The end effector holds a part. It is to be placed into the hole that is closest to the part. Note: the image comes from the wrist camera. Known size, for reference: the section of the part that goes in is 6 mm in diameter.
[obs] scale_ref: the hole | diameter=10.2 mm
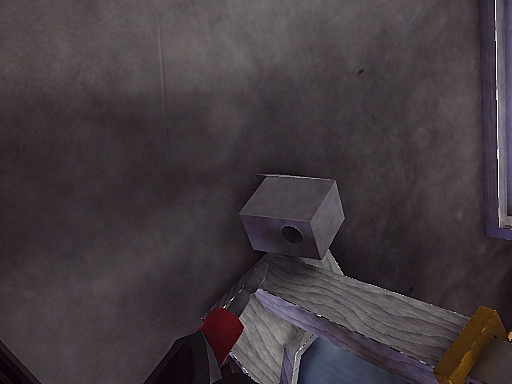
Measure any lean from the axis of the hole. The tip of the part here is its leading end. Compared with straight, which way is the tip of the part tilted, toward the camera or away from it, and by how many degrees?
Away from the camera, 1.9°

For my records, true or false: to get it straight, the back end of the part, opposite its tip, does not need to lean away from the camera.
False

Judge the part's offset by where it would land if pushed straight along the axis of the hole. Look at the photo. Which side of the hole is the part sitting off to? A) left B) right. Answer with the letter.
A

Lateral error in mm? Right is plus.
-2.8 mm

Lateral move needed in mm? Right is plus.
2.8 mm

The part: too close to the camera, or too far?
Too far

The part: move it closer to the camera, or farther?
Closer
